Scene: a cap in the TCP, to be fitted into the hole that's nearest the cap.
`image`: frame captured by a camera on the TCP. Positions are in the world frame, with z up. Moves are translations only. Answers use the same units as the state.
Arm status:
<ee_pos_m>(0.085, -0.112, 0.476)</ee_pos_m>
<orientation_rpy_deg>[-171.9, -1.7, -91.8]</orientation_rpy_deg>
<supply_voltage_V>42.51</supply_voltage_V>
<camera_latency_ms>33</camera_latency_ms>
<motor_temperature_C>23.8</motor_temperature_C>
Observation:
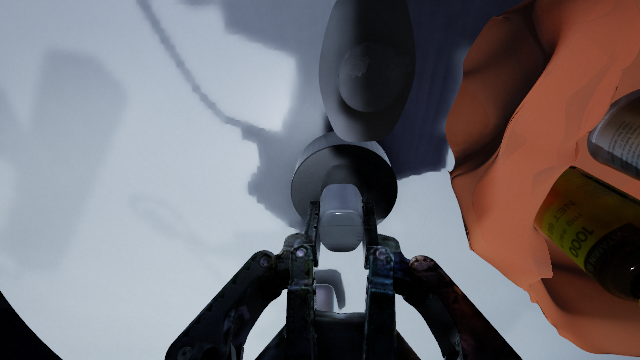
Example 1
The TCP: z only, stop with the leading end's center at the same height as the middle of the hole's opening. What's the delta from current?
(0.000, 0.000, -0.010)

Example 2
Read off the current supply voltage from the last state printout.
42.51 V
